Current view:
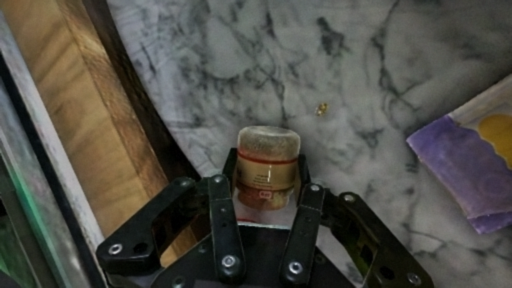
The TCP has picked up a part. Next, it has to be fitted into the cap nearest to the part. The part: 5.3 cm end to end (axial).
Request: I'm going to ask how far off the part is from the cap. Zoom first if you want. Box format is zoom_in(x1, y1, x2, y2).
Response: zoom_in(140, 58, 370, 288)
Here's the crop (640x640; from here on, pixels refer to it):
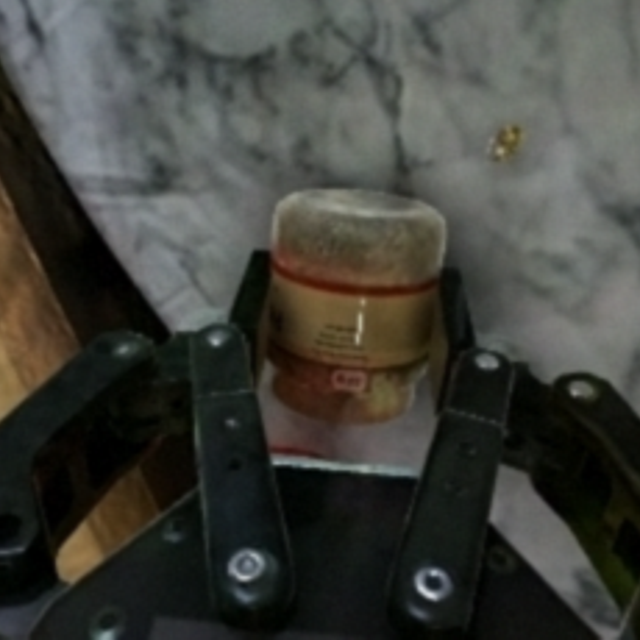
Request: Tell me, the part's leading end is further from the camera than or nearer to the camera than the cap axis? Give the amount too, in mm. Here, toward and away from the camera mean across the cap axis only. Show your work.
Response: Leading end at (342, 388), cap at (282, 482)
Gap along the axis ≈ 32.9 mm
Pushed straight in, it lands at (329, 494)
Its miss has a component of 6.0 px nearer to the camera
Scale that way ≈ 1.92 px/mm
Offset = 6.0 / 1.92 = 3.1 mm
Answer: nearer, 3.1 mm
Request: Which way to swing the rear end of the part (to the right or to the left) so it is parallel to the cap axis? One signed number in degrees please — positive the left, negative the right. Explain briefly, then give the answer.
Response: Leading end at (342, 388)
50 mm back along its center line: (361, 213)
If it were straight, that would be at (362, 212)
The difference has a component of 1.9 px to the left
At about 3.8 px/mm, that's 1.9 / 3.8 = 0.5 mm
Its rear end leans asin(0.5 / 50) = 1° that way, so its leading end points to the right
Answer: -1
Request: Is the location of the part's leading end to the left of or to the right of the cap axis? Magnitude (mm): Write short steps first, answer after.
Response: Leading end at (342, 388), cap at (282, 482)
Gap along the axis ≈ 32.9 mm
Pushed straight in, it lands at (329, 494)
Its miss has a component of 48.1 px to the right
Scale that way ≈ 3.43 px/mm
Offset = 48.1 / 3.43 = 14.0 mm
Answer: right, 14.0 mm
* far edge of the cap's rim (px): (288, 448)
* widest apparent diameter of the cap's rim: 138 px
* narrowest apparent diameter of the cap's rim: 76 px
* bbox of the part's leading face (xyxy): [271, 358, 412, 425]
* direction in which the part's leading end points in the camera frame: [-0.09, 0.96, 0.25]
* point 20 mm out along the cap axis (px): (289, 420)
